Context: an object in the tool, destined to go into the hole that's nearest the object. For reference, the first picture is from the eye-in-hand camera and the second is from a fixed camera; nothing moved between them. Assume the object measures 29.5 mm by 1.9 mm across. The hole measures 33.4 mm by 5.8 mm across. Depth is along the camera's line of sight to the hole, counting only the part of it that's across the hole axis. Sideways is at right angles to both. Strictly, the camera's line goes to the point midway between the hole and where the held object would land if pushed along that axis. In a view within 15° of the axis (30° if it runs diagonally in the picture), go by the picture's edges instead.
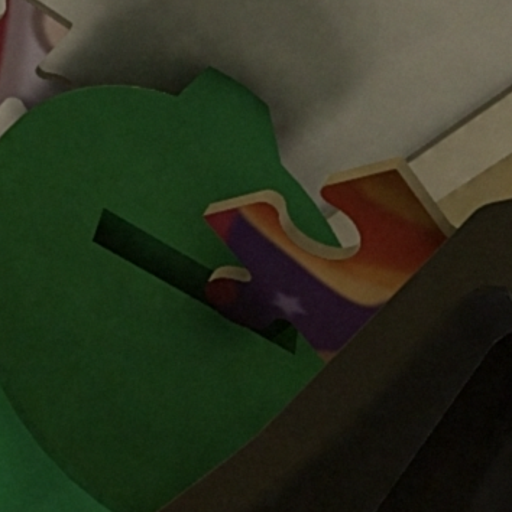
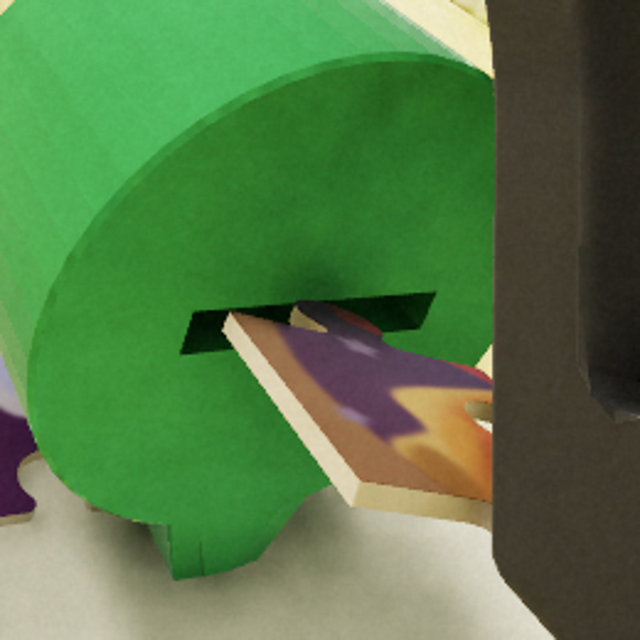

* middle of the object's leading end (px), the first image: (216, 302)
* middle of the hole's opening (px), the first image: (201, 283)
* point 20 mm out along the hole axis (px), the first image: (296, 207)
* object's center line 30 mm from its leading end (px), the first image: (398, 272)
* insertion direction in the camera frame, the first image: [-0.66, 0.60, 0.46]
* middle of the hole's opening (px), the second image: (317, 321)
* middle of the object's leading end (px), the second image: (318, 310)
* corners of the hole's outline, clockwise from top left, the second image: (193, 311), (437, 291), (420, 328), (179, 355)
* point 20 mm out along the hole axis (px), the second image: (418, 449)
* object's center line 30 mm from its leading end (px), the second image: (459, 450)
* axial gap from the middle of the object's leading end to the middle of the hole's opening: 1.5 mm
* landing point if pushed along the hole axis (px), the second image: (311, 301)
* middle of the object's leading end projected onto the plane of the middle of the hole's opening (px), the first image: (209, 307)
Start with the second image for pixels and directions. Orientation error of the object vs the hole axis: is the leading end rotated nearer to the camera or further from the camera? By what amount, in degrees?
further, 20 degrees
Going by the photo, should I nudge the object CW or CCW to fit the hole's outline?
Nudge it 11° CCW.
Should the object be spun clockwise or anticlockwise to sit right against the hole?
anticlockwise
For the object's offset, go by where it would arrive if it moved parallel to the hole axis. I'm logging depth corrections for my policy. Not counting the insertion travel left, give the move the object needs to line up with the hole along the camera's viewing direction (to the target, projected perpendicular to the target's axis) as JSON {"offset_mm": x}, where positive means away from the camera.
{"offset_mm": 3.3}
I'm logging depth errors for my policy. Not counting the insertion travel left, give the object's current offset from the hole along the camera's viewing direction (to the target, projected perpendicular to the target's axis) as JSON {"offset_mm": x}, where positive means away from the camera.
{"offset_mm": -3.3}
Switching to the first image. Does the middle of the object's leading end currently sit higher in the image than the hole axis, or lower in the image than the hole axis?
lower
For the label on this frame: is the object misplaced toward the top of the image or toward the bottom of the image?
Bottom
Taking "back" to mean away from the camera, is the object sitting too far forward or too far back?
too far forward
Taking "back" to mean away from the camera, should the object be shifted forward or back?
back
